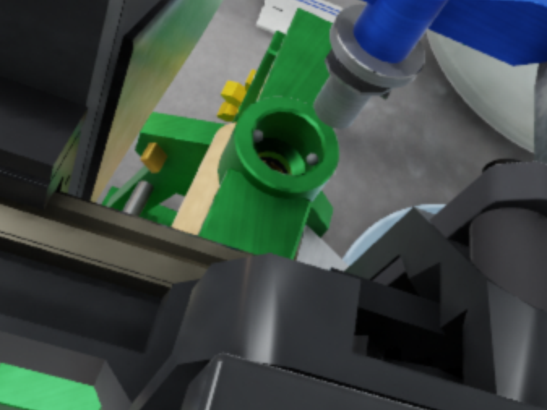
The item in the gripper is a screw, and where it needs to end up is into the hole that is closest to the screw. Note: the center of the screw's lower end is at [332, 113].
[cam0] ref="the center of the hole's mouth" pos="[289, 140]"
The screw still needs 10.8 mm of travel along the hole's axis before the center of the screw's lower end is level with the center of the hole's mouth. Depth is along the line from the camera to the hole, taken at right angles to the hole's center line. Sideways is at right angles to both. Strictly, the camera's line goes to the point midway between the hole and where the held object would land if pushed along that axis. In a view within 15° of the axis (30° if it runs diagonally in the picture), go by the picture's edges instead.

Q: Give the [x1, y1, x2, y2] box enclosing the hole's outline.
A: [253, 109, 323, 173]
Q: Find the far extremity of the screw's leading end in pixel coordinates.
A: [340, 100]
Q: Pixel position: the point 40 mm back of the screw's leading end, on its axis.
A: [400, 11]
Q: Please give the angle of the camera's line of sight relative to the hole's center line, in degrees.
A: 36°
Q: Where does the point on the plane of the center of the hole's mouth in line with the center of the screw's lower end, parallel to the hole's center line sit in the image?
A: [318, 134]
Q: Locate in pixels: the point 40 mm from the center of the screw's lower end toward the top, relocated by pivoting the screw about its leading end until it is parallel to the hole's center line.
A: [397, 17]
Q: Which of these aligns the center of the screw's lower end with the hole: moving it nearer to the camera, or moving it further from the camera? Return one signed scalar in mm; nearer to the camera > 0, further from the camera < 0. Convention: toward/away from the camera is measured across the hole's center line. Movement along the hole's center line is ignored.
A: 7.1
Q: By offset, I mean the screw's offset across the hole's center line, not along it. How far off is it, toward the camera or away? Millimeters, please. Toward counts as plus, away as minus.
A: -7.1 mm
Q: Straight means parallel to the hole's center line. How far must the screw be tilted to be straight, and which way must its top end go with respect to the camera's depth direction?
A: 4 degrees, top end toward the camera
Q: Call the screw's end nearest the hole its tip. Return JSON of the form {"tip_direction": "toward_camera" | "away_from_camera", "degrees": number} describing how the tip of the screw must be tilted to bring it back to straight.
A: {"tip_direction": "away_from_camera", "degrees": 4}
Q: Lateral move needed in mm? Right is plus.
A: -5.9 mm
